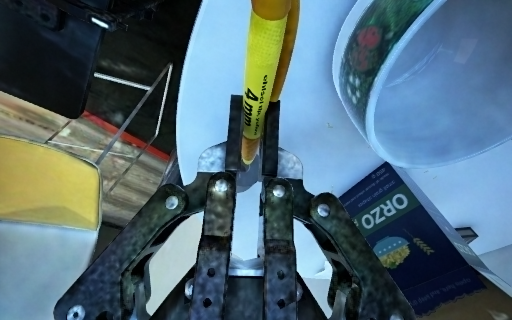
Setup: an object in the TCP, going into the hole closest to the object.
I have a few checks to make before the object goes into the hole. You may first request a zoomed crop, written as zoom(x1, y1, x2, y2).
zoom(190, 130, 290, 230)
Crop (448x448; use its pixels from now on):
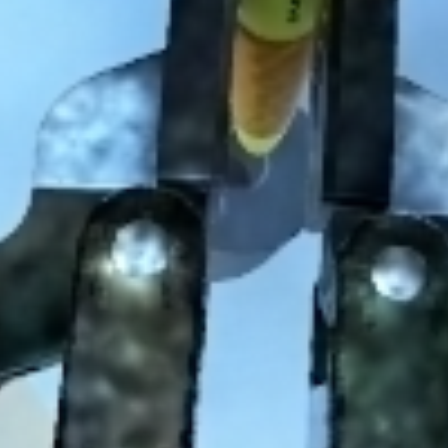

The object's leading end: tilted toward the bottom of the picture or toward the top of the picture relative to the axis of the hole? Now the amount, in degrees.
1° down

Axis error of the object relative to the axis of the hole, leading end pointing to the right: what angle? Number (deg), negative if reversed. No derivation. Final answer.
11

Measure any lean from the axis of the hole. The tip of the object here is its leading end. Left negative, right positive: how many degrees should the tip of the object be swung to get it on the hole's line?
-11°

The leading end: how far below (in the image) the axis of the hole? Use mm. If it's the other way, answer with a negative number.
2
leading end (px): [258, 142]
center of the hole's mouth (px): [235, 160]
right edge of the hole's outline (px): [265, 163]
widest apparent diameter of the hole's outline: 60 px
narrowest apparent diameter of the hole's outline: 55 px
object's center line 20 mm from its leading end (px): [264, 97]
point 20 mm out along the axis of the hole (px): [260, 126]
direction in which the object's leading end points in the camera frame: [-0.08, 0.36, 0.93]
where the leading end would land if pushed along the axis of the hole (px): [235, 172]
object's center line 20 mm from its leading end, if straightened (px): [288, 101]
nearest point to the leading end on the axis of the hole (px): [258, 129]
